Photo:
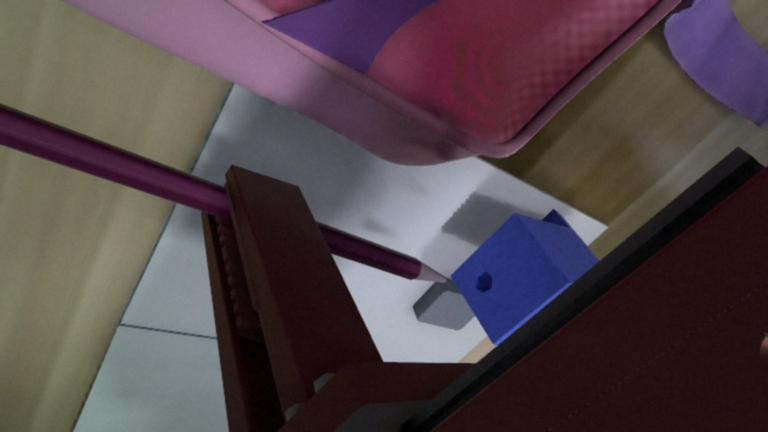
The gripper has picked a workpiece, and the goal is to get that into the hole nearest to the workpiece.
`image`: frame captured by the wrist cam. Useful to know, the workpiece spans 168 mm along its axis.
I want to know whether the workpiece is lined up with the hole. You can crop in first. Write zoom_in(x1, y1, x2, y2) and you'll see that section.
zoom_in(380, 230, 510, 360)
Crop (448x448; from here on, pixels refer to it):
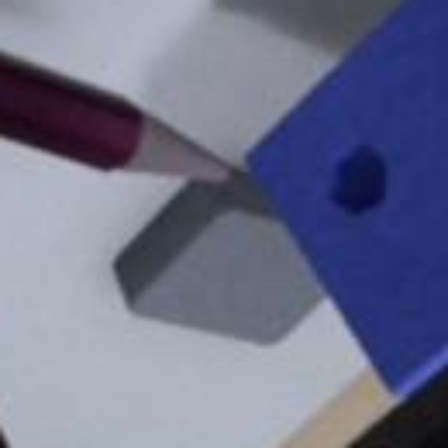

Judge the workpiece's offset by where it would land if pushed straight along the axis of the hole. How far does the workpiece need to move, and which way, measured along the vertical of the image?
1.2 mm toward the top

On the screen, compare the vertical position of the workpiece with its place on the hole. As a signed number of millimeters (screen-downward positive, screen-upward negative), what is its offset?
+1.2 mm

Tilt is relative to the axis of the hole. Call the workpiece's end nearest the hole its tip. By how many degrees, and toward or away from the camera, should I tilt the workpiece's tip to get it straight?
5 degrees, away from the camera.

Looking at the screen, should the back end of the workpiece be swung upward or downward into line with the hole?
downward

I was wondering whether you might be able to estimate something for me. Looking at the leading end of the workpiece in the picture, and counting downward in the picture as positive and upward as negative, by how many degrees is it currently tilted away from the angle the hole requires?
+11°
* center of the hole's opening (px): (355, 177)
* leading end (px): (247, 180)
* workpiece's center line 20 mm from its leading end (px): (124, 137)
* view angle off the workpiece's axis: 43°
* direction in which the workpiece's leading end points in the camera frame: [0.75, 0.32, 0.58]
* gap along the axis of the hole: 22.0 mm
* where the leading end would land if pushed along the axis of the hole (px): (355, 187)
